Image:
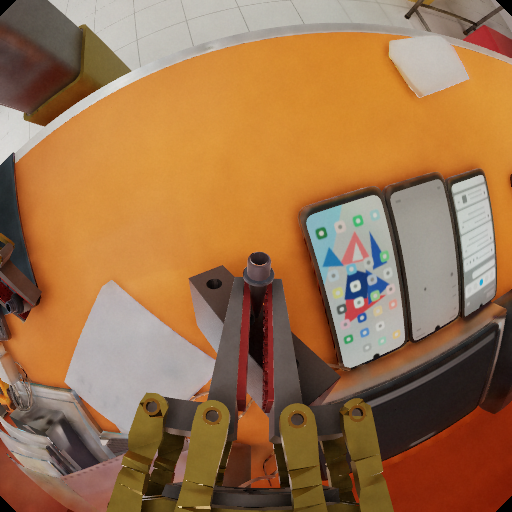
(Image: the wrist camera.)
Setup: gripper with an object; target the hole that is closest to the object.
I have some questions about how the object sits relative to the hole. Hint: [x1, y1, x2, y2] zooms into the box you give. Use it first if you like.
[210, 250, 310, 350]
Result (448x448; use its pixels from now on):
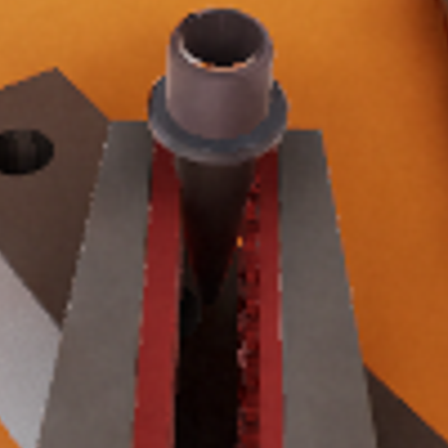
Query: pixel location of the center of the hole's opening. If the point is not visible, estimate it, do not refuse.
(161, 311)
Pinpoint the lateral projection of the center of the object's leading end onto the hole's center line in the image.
(161, 297)
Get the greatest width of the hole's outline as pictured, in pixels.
83 px
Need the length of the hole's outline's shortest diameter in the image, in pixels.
63 px
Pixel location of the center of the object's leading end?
(208, 297)
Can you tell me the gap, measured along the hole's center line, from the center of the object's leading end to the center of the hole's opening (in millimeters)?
2 mm
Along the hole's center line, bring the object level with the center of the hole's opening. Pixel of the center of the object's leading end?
(207, 310)
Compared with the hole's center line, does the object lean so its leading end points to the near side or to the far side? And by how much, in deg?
Far side, 7.1°
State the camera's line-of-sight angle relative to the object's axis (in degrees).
33.8°
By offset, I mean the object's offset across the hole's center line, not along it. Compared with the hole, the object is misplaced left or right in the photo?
Right
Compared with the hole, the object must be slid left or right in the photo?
Left
